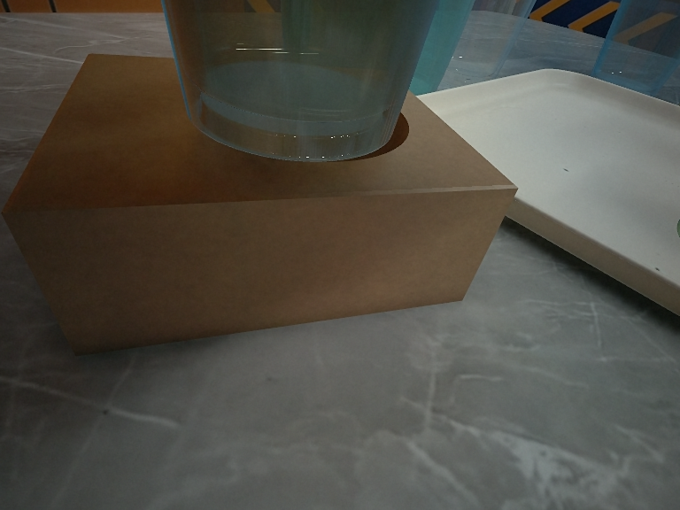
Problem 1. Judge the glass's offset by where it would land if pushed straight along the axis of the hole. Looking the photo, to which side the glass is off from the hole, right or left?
Left
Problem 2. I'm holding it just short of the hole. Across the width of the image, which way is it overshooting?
To the left.
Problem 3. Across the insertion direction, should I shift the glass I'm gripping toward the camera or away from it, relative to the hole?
I should shift it away from the camera.
